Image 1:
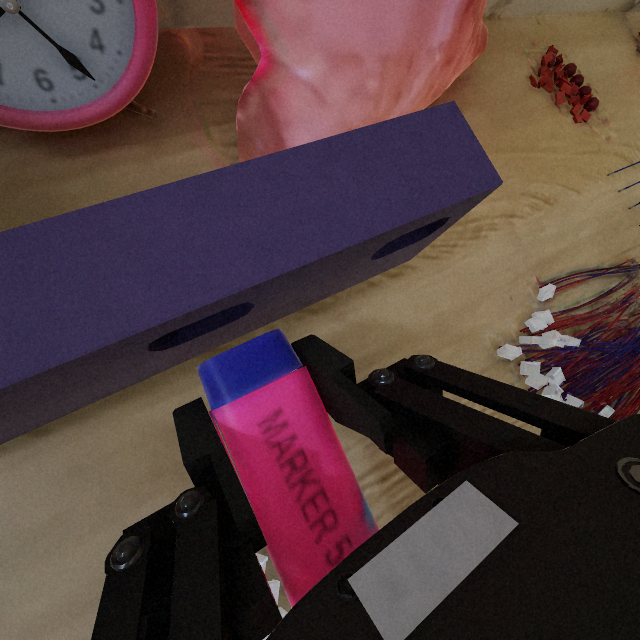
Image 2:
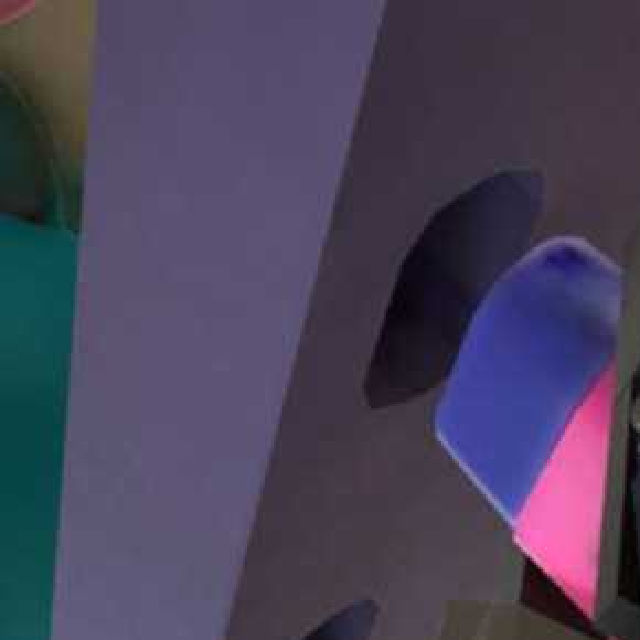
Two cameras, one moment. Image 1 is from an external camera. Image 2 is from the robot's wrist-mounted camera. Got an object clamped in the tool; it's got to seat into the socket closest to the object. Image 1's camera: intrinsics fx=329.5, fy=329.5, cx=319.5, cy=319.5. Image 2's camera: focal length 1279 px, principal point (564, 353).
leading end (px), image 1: (240, 347)
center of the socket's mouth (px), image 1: (203, 327)
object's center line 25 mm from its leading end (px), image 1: (283, 438)
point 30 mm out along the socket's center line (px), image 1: (251, 430)
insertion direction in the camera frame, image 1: [-0.45, -0.89, 0.10]
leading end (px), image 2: (506, 340)
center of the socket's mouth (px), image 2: (453, 295)
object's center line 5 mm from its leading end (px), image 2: (547, 380)
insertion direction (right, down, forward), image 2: [-0.68, -0.66, 0.33]
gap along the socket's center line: 0.0099 m
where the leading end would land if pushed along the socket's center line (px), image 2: (429, 264)
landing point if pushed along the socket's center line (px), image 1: (224, 313)
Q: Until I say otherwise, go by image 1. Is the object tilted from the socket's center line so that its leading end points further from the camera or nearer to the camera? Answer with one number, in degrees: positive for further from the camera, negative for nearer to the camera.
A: 0
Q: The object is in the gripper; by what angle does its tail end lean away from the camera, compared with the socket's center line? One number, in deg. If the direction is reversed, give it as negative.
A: 0
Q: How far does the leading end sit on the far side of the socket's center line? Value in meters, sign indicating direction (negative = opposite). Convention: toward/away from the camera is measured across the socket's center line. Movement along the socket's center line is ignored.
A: -0.0049
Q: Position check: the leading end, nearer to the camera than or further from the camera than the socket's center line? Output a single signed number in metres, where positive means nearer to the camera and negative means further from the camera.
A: 0.0049
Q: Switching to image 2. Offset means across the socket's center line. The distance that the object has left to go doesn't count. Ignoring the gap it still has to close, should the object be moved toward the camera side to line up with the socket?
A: No
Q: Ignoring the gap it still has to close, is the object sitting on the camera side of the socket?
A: Yes
